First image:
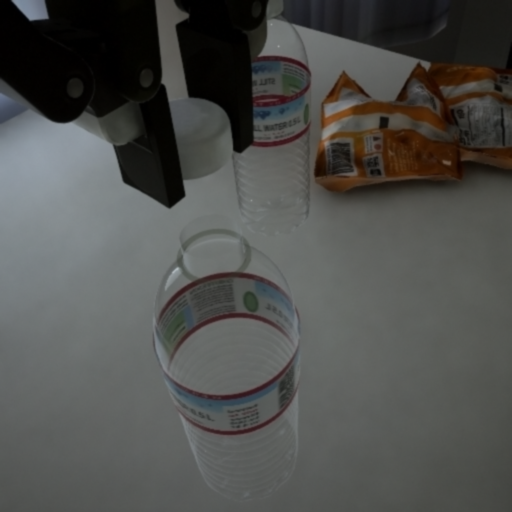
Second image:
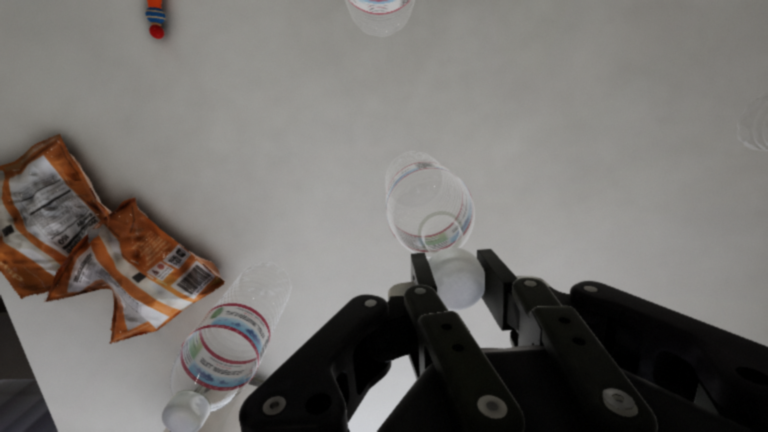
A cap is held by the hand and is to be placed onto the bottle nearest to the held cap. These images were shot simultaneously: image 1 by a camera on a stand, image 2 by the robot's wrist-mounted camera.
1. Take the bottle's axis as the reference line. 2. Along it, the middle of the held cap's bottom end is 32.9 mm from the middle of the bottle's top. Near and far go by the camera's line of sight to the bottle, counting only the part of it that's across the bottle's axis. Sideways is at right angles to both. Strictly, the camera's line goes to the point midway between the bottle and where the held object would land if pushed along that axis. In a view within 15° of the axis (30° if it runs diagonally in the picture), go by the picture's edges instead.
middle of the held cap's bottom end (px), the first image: (188,151)
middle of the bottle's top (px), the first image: (210,235)
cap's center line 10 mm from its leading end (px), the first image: (184,125)
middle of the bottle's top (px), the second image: (443,239)
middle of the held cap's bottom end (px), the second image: (452,274)
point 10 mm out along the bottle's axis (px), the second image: (447,246)
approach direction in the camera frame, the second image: [-0.02, -0.30, 0.95]
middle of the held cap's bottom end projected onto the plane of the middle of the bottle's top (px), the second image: (440,248)
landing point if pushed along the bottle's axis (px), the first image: (203,226)
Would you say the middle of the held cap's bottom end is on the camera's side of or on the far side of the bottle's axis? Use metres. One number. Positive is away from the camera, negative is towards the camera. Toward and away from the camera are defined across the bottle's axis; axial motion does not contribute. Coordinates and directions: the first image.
0.0054
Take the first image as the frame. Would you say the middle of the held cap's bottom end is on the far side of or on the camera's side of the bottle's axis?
far side
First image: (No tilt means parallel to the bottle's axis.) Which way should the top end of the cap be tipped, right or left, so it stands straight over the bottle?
It should be tipped left.
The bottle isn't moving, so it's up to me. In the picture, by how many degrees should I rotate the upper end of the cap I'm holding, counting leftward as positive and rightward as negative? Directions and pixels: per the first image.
2°
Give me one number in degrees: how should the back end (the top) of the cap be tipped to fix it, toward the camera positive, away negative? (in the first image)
-2°
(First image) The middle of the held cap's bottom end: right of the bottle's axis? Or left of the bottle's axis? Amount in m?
left, 0.0017 m
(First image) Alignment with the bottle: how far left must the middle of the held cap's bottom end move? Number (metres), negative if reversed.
-0.0017
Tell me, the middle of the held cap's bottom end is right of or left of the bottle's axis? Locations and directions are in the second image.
left
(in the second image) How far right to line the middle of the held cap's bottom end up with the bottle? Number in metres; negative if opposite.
0.0041
